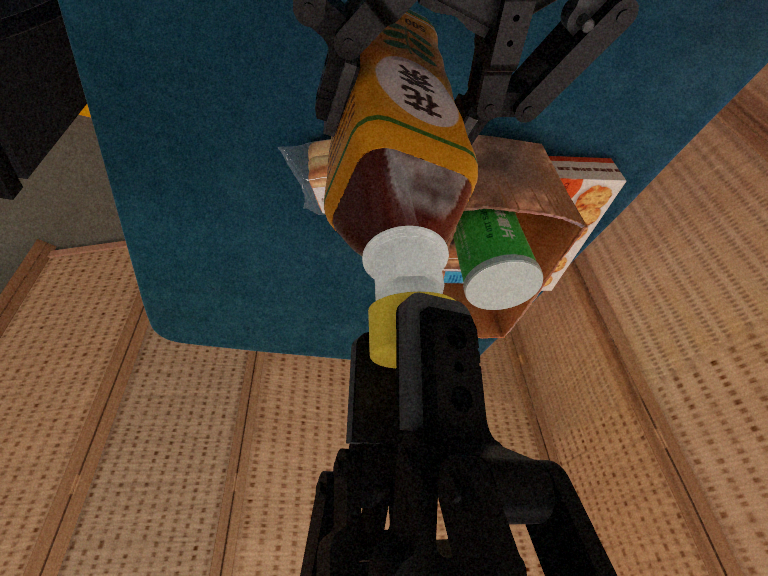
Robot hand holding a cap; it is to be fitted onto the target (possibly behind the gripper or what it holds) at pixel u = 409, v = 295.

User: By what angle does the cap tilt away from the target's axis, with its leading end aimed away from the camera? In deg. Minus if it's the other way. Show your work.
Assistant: Leading end at (413, 309)
10 mm back along its center line: (414, 337)
If it were straight, that would be at (416, 334)
The difference has a component of 3.5 px further from the camera
At about 1.54 px/mm, that's 3.5 / 1.54 = 2.3 mm
Its tail end leans asin(2.3 / 10) = 13° that way, so its leading end points nearer to the camera
So: -13
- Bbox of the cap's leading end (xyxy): [368, 291, 458, 324]
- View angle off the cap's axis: 69°
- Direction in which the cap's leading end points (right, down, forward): [-0.03, -0.91, 0.42]
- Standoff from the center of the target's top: 6.3 mm
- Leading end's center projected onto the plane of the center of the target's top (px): (411, 294)
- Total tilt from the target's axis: 13°
